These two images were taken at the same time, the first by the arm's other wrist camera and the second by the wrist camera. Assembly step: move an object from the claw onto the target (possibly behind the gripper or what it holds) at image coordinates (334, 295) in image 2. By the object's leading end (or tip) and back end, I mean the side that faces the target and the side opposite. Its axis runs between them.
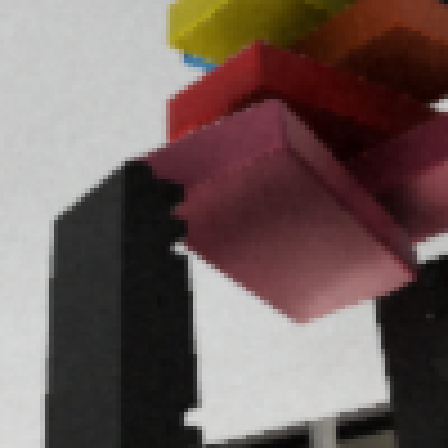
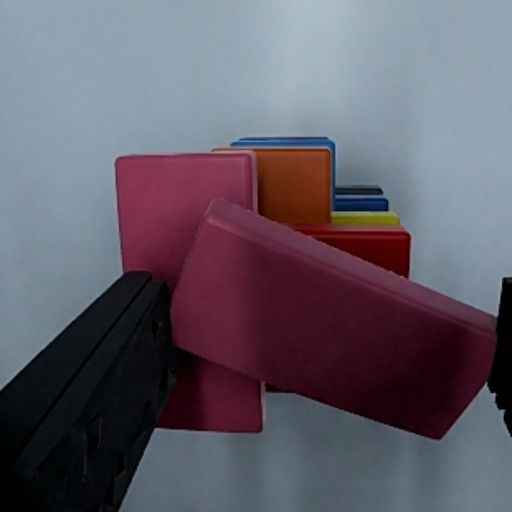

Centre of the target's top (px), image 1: (280, 139)
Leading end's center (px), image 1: (283, 203)
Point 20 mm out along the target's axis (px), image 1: (287, 289)
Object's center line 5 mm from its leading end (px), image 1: (290, 238)
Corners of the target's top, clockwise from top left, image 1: (161, 145), (259, 84), (399, 134), (297, 183)
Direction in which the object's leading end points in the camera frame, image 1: [-0.18, -0.86, 0.47]
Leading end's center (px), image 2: (337, 318)
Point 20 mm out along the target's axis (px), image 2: (337, 350)
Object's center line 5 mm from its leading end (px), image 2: (337, 339)
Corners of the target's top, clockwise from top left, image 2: (258, 229), (414, 232), (406, 355), (260, 352)
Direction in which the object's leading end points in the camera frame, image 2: [0.02, -0.37, 0.93]
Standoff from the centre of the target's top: 9.0 mm
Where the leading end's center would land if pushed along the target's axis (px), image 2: (336, 297)
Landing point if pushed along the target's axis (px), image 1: (280, 138)
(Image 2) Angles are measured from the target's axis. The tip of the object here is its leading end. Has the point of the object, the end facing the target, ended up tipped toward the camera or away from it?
Toward the camera
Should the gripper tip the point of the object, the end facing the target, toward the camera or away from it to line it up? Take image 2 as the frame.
Away from it
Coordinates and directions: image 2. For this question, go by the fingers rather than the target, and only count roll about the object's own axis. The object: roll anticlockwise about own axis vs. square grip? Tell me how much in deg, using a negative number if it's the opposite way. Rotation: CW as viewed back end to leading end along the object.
-25
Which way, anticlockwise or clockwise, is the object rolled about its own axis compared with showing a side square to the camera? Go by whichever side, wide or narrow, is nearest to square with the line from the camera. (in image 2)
Clockwise
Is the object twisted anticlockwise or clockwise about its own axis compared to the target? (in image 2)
Clockwise
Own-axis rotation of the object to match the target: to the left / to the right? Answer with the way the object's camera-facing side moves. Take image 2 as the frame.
Left
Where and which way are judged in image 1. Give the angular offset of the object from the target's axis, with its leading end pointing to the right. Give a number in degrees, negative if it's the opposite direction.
-7
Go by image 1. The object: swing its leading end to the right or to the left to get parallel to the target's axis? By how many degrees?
7° right
